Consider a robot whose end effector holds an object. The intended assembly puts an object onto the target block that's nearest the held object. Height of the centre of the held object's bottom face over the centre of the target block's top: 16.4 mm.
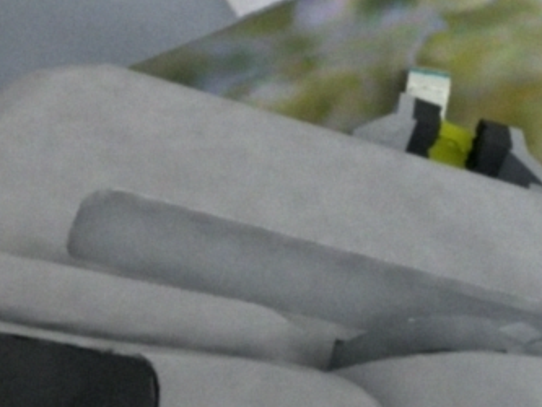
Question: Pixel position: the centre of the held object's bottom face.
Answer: [443, 142]
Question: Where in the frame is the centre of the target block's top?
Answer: [422, 116]
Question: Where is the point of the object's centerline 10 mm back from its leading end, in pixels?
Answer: [442, 158]
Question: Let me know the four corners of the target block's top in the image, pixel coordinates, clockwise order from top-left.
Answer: [409, 88], [446, 94], [435, 144], [400, 138]
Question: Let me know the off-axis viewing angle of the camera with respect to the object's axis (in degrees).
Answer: 32.5°
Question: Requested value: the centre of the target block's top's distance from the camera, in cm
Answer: 22.4 cm
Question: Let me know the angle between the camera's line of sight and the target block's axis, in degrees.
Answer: 30.5°
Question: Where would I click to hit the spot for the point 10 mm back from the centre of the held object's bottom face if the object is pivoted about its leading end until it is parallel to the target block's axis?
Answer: [442, 158]
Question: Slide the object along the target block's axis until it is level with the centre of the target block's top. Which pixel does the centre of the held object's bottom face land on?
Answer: [444, 117]
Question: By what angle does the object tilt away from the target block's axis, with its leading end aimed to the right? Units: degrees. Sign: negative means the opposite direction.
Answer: -0.4
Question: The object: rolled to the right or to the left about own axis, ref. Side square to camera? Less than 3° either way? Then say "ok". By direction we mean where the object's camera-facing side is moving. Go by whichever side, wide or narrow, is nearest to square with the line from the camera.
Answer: right
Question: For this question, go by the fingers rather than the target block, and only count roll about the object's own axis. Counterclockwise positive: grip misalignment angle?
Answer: -7.7°
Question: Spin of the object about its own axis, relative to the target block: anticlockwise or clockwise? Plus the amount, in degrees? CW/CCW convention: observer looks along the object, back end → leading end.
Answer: clockwise, 17.4°
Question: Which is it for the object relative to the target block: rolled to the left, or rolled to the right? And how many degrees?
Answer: right, 17.4°
